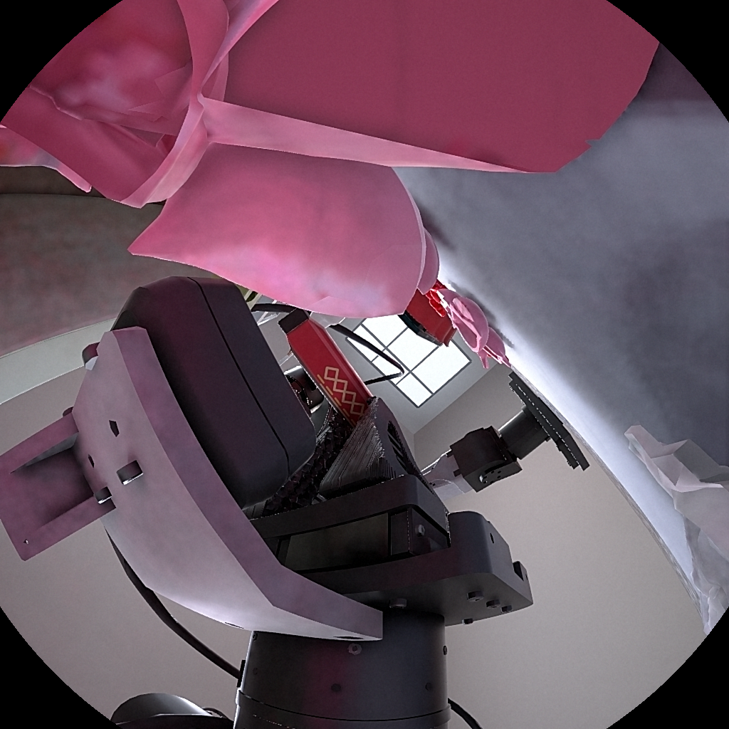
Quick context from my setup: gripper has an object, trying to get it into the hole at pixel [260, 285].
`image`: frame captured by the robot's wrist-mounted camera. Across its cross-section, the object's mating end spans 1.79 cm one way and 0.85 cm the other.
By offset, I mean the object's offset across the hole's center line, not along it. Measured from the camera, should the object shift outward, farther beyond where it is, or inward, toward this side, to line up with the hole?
Inward
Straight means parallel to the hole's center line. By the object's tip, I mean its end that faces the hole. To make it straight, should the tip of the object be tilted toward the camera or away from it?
The tip should be tilted 7° away from the camera.
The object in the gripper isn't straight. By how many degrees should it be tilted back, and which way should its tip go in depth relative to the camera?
7°, tip away from the camera
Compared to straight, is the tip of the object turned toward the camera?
Yes
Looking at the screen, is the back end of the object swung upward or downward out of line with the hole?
downward
